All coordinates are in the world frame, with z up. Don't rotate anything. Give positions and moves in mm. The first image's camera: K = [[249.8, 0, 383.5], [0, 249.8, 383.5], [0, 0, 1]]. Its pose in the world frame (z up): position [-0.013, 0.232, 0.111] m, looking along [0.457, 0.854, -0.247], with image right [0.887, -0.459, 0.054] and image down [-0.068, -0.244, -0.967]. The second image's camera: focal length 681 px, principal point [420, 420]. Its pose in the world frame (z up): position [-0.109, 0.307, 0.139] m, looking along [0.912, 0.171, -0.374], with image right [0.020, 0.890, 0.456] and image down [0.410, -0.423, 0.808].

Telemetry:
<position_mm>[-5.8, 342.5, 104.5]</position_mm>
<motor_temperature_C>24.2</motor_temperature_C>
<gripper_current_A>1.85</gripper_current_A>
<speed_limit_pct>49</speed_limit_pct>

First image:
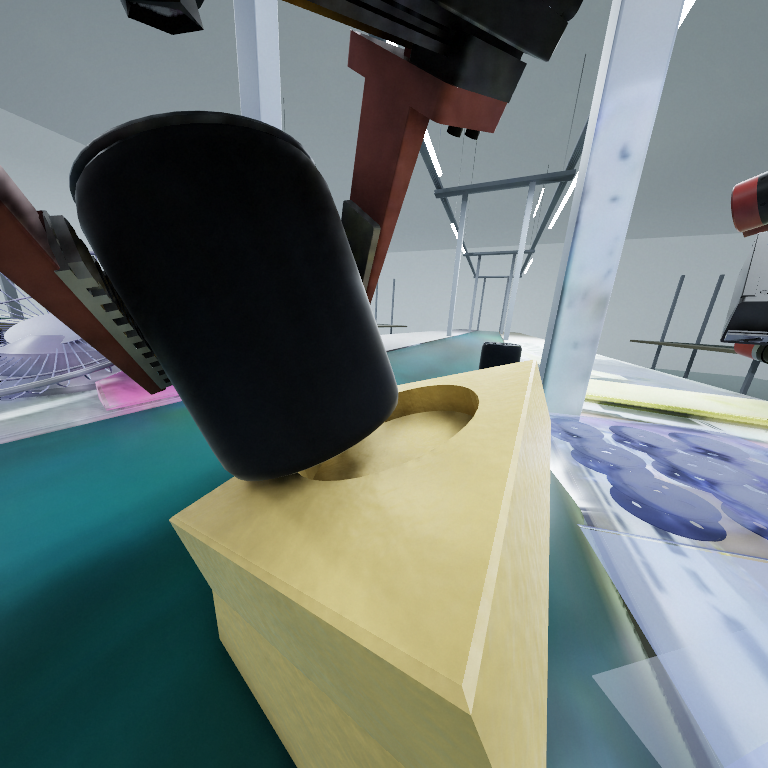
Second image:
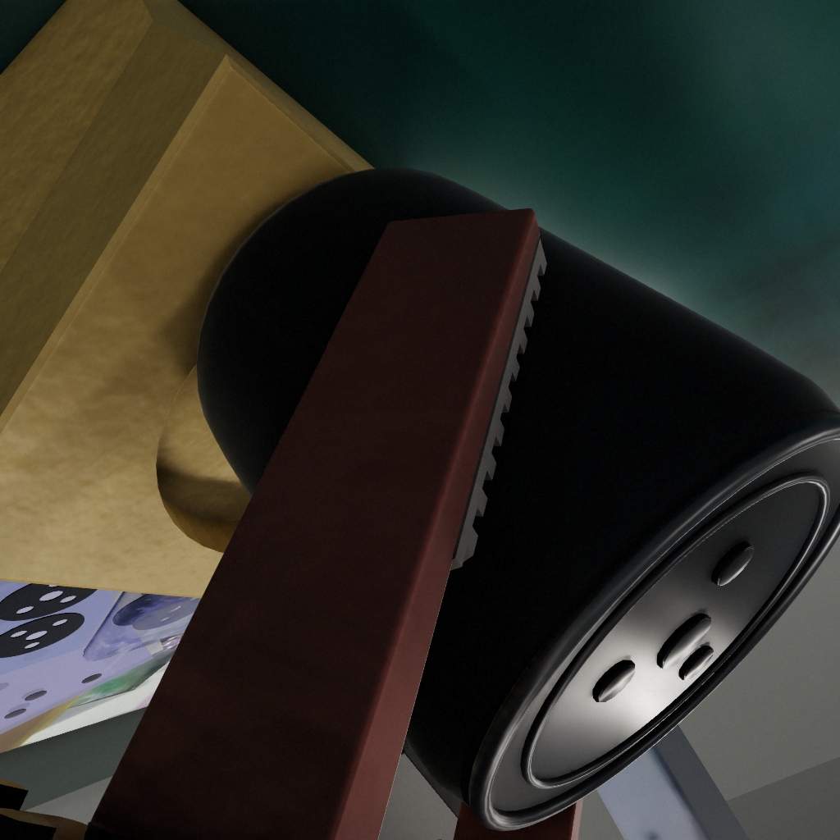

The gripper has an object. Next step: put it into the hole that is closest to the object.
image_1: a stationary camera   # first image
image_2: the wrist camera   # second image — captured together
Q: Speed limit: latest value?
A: 49%
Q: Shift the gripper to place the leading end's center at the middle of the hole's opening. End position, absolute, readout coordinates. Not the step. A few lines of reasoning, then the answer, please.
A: Now at [-5.8, 342.5, 104.5]
Move by [20.7, -15.6, 5.8]
x: -5.8 + 20.7 = 14.9
y: 342.5 - 15.6 = 326.9
z: 104.5 + 5.8 = 110.3
Final answer: [14.9, 326.9, 110.3]
